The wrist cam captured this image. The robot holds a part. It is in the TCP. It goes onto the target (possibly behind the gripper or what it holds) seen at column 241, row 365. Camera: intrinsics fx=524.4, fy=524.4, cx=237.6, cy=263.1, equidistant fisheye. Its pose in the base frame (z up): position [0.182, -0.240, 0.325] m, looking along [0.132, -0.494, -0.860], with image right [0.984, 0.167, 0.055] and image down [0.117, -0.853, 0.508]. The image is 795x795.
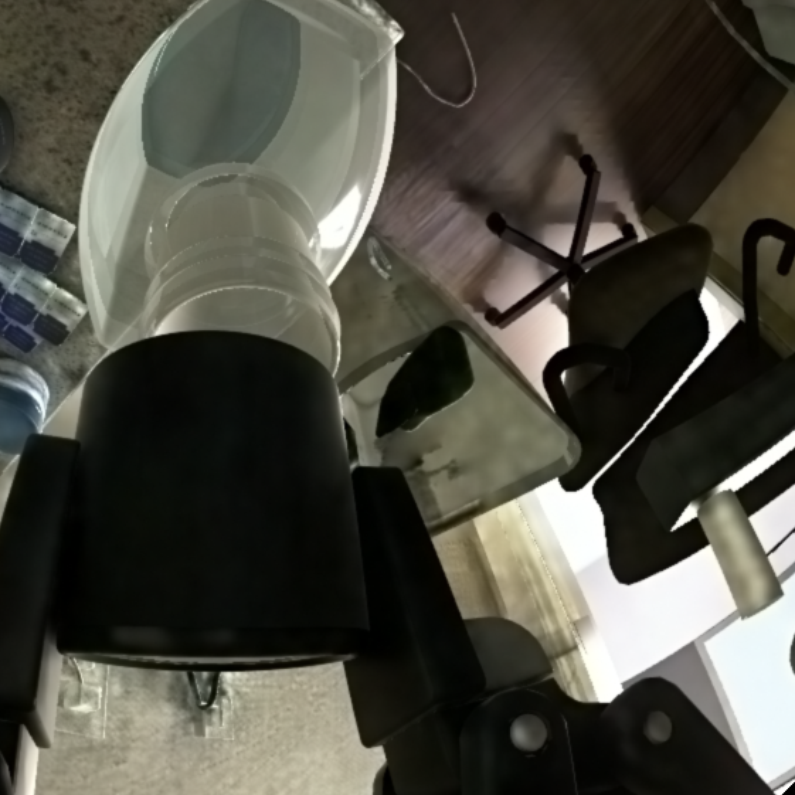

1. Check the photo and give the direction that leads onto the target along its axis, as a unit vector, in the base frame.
[0.00, 0.00, -1.00]
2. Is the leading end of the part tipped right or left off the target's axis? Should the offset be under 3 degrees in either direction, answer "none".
none
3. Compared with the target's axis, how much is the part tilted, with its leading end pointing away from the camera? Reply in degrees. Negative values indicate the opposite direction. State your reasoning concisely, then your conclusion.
Leading end at (210, 408)
30 mm back along its center line: (209, 591)
If it were straight, that would be at (215, 576)
The difference has a component of 19.6 px away from the camera
At about 3.05 px/mm, that's 19.6 / 3.05 = 6.4 mm
Its back end leans asin(6.4 / 30) = 12° that way, so its leading end points towards the camera
So: -12
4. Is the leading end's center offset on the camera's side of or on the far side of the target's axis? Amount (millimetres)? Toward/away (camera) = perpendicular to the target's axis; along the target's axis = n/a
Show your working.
Leading end at (210, 408), target at (241, 365)
Gap along the axis ≈ 7.3 mm
Pushed straight on, it lands at (209, 378)
Its miss has a component of 10.6 px away from the camera
Scale that way ≈ 4.28 px/mm
Offset = 10.6 / 4.28 = 2.5 mm
So: 2.5 mm to the far side
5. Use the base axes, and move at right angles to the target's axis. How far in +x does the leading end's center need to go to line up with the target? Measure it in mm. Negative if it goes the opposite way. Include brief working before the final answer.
Move right ≈ 5.6 mm, along [0.98, 0.19, 0.00]
Move away from the camera ≈ -2.5 mm, along [0.19, -0.98, 0.00]
x: 5.6 × 0.98 + -2.5 × 0.19 = 5.0 mm
So: 5.0
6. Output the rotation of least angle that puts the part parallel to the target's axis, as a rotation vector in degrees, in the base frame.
[-13, 0, 0]
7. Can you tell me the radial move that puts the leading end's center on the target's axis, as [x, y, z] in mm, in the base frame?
[5.0, 3.5, 0.0]
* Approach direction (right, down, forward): [-0.05, -0.51, 0.86]
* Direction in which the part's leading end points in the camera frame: [-0.02, -0.68, 0.73]
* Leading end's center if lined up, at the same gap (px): (244, 395)
